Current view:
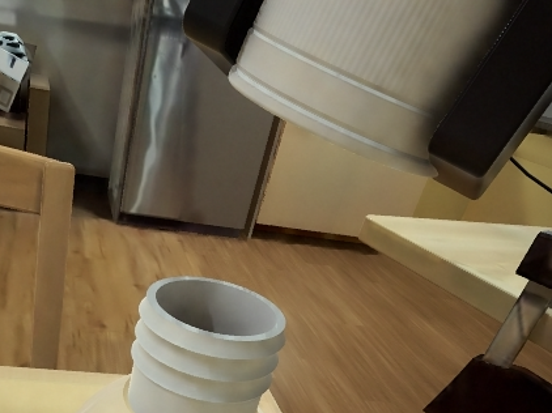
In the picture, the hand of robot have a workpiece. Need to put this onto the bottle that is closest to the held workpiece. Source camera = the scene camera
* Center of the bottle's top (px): [216, 305]
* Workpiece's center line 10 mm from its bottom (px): [372, 48]
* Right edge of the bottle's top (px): [286, 324]
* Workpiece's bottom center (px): [332, 124]

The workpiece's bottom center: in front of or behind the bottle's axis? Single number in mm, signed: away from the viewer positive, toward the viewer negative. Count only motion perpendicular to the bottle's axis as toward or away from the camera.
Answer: -2.2

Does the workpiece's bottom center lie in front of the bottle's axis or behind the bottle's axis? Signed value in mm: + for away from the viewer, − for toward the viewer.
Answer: -2.2
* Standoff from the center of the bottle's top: 32.1 mm
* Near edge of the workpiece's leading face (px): [331, 144]
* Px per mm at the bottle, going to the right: 5.7

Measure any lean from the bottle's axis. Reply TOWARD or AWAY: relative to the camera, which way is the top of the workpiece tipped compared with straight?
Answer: TOWARD

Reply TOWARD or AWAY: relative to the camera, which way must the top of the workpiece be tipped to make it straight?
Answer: AWAY

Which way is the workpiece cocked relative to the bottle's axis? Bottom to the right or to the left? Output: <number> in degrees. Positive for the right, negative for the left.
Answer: -11

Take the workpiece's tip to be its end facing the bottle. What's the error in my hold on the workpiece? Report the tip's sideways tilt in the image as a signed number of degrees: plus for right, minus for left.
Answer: -11°
